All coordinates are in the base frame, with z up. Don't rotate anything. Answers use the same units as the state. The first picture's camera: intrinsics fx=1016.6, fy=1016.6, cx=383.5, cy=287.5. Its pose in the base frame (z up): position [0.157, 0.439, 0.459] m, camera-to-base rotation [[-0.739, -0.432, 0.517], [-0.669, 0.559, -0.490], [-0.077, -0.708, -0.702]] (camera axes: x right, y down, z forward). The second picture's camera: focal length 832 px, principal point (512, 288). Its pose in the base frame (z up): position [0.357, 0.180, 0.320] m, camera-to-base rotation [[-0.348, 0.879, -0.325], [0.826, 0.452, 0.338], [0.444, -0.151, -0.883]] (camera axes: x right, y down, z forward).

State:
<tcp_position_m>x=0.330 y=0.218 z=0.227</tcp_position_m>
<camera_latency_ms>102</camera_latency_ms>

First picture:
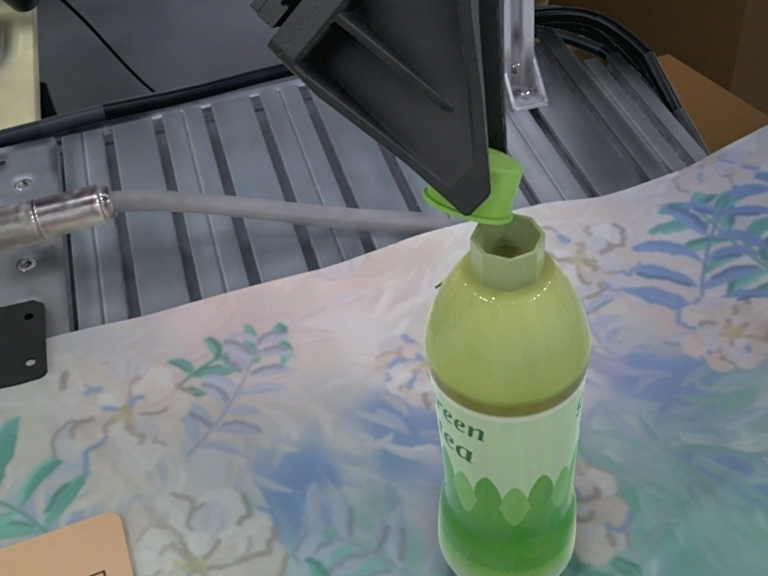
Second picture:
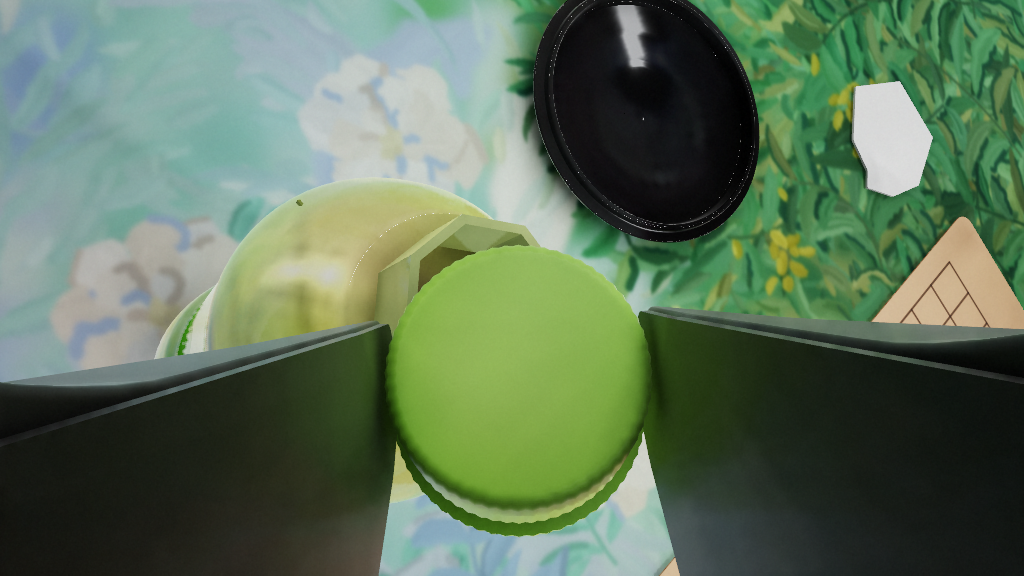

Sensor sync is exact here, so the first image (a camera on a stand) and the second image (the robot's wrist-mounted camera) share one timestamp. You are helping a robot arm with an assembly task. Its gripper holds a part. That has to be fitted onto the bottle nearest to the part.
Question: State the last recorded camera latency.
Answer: 102 ms
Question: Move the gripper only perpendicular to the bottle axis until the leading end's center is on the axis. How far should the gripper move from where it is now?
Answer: x=-0.014 y=-0.005 z=0.000
